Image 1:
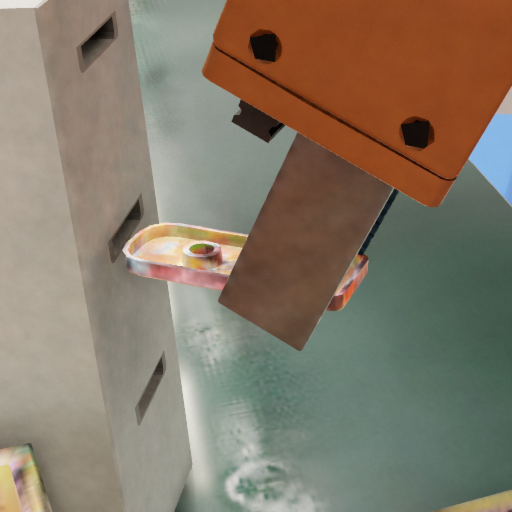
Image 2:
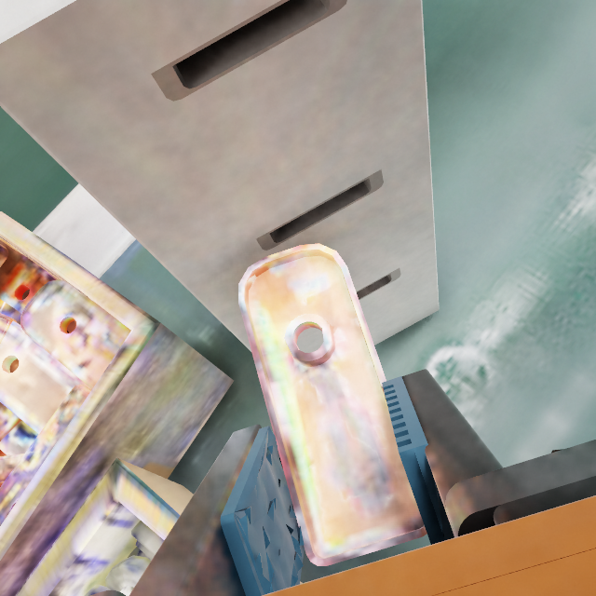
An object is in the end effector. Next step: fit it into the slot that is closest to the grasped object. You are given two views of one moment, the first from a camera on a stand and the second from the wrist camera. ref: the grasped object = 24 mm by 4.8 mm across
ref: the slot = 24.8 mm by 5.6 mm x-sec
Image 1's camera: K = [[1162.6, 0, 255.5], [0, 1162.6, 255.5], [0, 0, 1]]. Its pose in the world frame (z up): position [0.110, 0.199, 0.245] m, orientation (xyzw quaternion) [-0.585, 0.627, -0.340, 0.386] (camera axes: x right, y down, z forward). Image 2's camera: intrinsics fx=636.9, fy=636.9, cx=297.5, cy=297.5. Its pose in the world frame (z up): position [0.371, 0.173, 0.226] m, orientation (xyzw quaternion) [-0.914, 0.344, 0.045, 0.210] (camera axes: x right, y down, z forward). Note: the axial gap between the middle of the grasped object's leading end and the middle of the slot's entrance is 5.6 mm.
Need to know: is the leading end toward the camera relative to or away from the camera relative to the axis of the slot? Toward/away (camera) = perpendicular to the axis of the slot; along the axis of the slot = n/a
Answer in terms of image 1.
Toward
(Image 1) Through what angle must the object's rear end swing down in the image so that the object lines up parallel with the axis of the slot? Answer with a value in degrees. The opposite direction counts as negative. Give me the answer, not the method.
-8
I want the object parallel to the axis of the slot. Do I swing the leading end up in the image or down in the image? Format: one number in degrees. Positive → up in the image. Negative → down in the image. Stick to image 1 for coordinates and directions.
-8
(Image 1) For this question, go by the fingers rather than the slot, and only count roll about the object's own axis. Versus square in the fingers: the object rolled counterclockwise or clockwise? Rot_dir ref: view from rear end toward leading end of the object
Clockwise
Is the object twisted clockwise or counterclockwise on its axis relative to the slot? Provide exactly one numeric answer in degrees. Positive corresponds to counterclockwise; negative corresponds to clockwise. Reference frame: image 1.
-2
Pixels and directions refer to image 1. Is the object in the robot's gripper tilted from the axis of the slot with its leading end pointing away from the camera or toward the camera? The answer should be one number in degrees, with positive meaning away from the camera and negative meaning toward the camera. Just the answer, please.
8
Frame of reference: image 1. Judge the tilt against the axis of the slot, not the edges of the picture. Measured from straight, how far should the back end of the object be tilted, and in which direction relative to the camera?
8°, away from the camera
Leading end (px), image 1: [133, 245]
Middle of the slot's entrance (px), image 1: [127, 228]
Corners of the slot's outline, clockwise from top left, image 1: [138, 199], [141, 217], [114, 258], [111, 239]
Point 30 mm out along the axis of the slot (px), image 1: [233, 229]
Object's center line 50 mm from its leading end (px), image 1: [311, 276]
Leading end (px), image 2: [284, 255]
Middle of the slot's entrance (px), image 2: [321, 212]
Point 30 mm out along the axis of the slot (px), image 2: [387, 322]
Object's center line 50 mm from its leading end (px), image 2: [354, 485]
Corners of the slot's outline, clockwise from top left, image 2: [269, 233], [369, 177], [372, 191], [275, 244]
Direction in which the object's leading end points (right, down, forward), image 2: [-0.27, -0.89, 0.35]
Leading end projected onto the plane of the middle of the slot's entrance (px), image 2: [273, 236]
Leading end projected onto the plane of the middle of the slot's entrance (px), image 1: [113, 244]
